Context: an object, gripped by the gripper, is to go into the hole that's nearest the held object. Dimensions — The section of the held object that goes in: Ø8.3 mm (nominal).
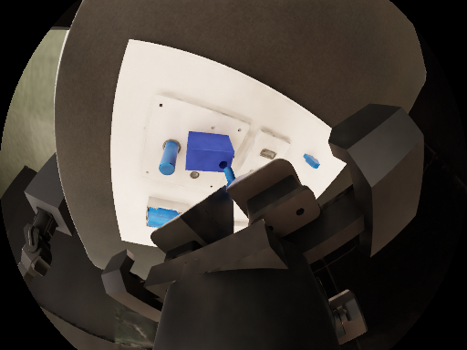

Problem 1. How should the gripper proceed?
Tilt the object's tail end 3° left and 6° closer to the camera, pivoting on its leading end. Move the object 2.9 mm left and 1.9 mm closer to the camera. Then slide it straight in.
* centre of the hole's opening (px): (223, 164)
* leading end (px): (227, 169)
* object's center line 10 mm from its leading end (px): (230, 176)
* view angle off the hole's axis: 37°
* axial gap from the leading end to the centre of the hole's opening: 6.1 mm
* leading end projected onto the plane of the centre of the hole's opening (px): (226, 165)
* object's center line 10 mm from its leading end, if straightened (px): (229, 176)
